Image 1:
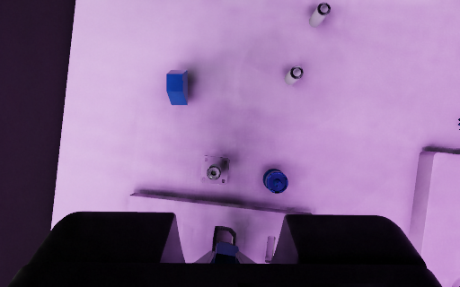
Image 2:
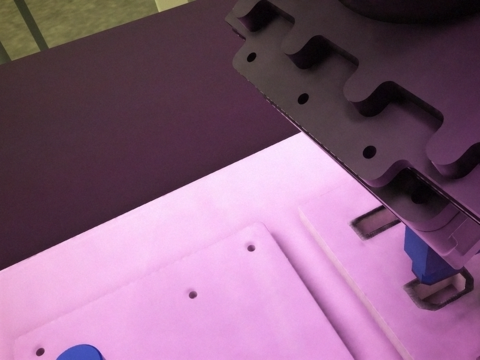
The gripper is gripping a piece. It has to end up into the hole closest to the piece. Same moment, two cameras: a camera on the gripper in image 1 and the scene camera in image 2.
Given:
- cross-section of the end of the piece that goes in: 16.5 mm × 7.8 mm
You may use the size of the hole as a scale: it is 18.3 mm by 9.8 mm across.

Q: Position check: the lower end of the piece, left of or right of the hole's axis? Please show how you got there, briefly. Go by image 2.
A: Leading end at (439, 269), hole at (441, 286)
Gap along the axis ≈ 12.2 mm
Pushed straight in, it lands at (437, 289)
Its miss has a component of 3.7 px left
Scale that way ≈ 3.04 px/mm
Offset = 3.7 / 3.04 = 1.2 mm
So: Left
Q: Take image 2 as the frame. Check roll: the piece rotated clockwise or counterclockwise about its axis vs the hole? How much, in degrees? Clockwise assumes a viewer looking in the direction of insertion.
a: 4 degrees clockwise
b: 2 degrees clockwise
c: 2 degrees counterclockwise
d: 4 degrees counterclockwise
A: a
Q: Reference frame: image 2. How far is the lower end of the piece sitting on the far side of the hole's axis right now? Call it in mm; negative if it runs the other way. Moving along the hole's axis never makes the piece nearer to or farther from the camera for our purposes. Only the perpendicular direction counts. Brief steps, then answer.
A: Image 2: leading end at (439, 269), hole at (441, 286)
Image 1: leading end at (224, 256), hole at (224, 245)
Let g be the gap along the axis, d the offset away from image 2's camera, and s the offset to the right in image 2
s ≈ -1.2 mm
In image 2 it looks 5.4 mm out along the axis: 0.55 g + 0.83 d = 5.4
In image 1 it looks 6.1 mm out along the axis: 0.35 g - 0.69 d - 0.64 s = 6.1
Solving: g = 12.2 mm, d = -1.6 mm
So: -1.6
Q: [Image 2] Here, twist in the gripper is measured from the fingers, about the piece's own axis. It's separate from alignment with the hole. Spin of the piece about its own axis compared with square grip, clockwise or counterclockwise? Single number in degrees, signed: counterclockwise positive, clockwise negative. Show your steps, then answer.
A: Across its leading end, its midline runs from (417, 279) to (460, 260)
Square in the fingers, that would run from (420, 282) to (458, 257)
So it's rolled about 9° clockwise
So: -9
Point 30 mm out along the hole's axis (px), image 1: (223, 266)
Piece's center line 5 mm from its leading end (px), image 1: (224, 259)
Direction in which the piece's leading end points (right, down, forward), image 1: [-0.02, 0.02, 1.00]
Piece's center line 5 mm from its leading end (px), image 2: (440, 261)
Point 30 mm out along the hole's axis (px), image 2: (447, 233)
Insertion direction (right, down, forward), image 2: [0.20, 0.69, 0.70]
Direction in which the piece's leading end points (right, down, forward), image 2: [0.16, 0.70, 0.70]
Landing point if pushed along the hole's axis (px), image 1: (224, 248)
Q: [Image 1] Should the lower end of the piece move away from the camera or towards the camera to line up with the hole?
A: Towards
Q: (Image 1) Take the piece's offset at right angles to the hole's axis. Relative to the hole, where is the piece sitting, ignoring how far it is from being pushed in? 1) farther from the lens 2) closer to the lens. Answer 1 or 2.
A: 1
